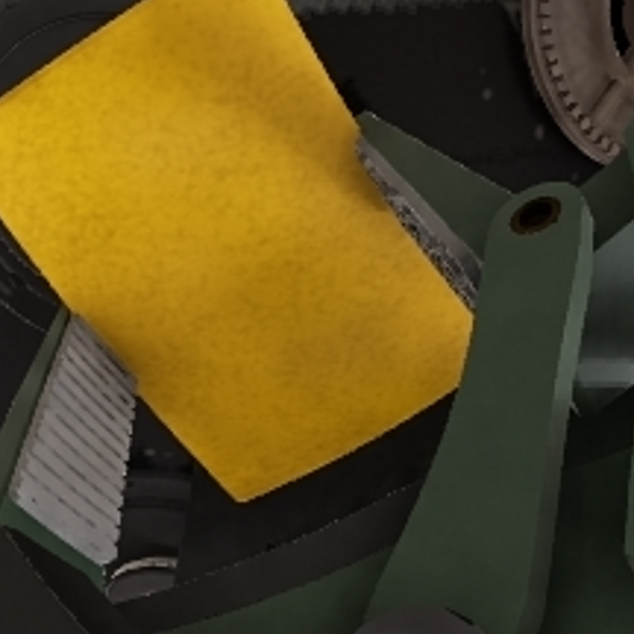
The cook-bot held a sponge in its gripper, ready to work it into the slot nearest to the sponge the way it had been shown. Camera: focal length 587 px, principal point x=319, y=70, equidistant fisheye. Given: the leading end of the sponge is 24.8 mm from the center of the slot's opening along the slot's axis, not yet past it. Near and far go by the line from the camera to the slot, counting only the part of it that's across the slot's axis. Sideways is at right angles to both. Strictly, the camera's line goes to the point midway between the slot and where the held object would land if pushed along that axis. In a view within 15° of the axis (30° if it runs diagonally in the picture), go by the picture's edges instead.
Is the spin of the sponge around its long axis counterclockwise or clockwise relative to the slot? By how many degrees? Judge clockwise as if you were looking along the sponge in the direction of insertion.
0 deg
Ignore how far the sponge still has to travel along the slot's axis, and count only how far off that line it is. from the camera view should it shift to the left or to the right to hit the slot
to the left
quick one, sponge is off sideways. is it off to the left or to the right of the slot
to the right
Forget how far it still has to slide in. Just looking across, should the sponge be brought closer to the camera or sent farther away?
closer
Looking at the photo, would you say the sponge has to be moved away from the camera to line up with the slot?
No
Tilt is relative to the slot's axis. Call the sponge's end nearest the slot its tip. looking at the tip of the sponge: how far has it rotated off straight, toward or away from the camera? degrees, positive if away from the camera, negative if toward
+5°
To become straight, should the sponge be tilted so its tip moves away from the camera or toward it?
It should be tilted so its tip moves toward the camera.
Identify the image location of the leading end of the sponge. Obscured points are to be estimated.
x=363, y=421
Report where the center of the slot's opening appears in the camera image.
x=391, y=506
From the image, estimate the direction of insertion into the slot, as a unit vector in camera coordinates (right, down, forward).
[0.55, 0.84, 0.03]
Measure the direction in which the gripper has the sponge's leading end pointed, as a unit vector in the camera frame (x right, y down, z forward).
[0.52, 0.85, 0.12]
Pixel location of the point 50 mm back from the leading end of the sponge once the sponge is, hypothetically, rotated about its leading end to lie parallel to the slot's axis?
x=254, y=282
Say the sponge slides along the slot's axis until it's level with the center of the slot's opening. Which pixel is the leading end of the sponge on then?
x=409, y=473
